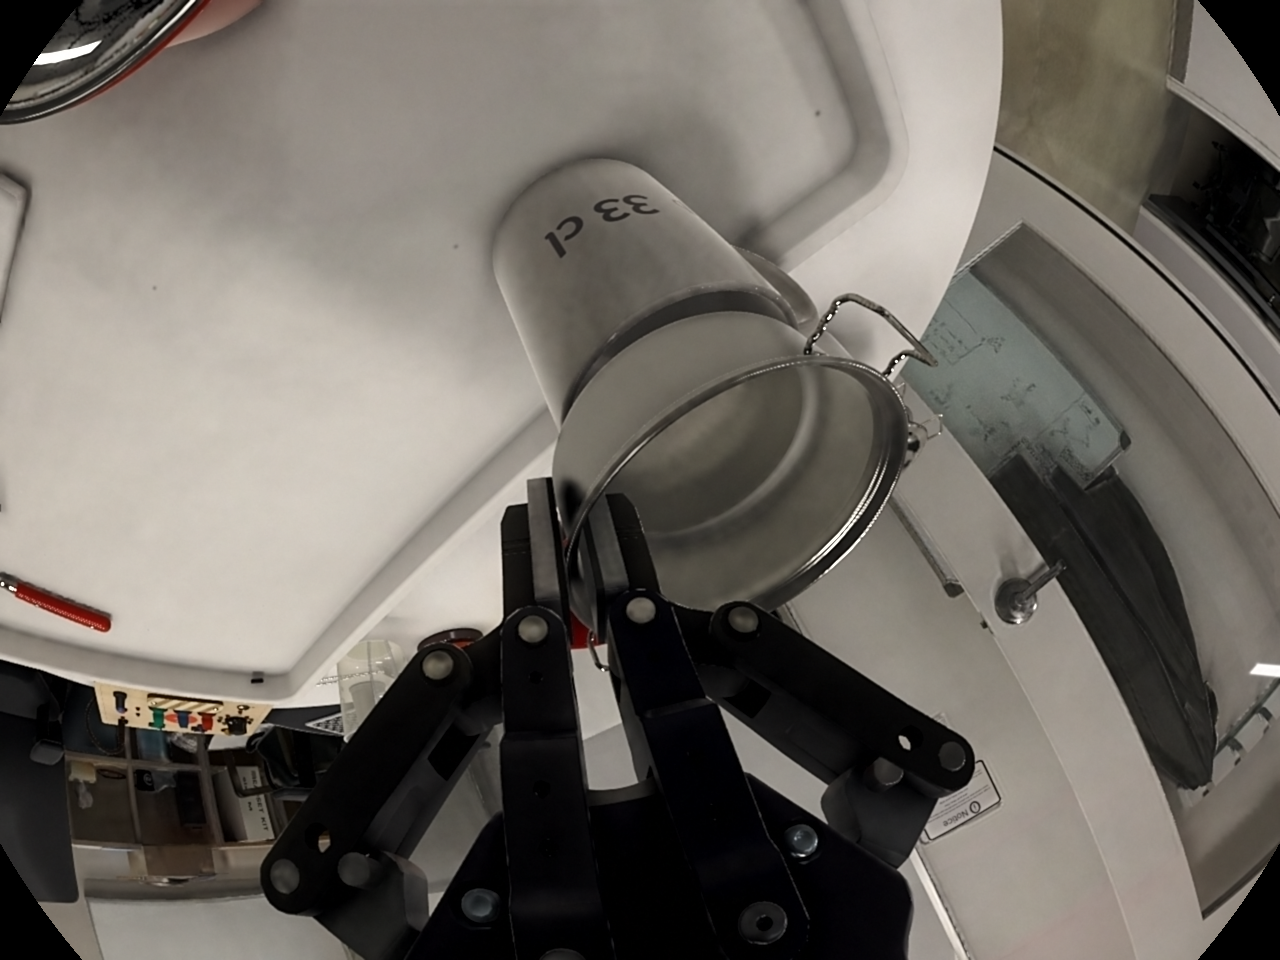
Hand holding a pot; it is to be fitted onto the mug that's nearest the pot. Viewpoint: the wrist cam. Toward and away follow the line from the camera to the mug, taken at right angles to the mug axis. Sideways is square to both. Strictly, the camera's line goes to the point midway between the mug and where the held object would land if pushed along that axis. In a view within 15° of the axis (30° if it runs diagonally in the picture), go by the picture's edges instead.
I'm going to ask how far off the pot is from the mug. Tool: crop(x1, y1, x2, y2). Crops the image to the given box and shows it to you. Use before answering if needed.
crop(390, 120, 890, 620)
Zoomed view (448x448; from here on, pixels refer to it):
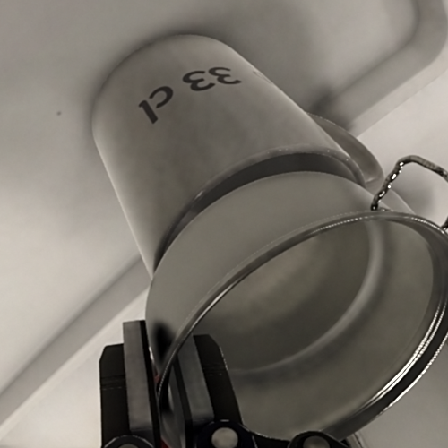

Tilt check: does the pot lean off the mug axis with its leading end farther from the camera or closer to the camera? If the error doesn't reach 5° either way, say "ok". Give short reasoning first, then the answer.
If it were straight, the pot would be seen about 59° from end-on
It's seen about 47° from end-on
Its rear end leans 59 - 47 = 12° closer to the camera, so its leading end points farther from the camera
Answer: Farther

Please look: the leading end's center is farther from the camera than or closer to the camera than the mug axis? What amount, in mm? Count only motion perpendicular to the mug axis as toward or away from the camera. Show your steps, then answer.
Leading end at (272, 288), mug at (268, 247)
Gap along the axis ≈ 11.5 mm
Pushed straight on, it lands at (258, 265)
Its miss has a component of 9.2 px farther from the camera
Scale that way ≈ 1.69 px/mm
Offset = 9.2 / 1.69 = 5.4 mm
Answer: Farther, 5.4 mm

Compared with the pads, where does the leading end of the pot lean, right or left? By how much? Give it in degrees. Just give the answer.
Left, 8°
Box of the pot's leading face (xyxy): [147, 171, 377, 376]
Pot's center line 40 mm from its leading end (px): (332, 374)
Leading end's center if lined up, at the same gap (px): (284, 271)
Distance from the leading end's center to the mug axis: 8.3 mm
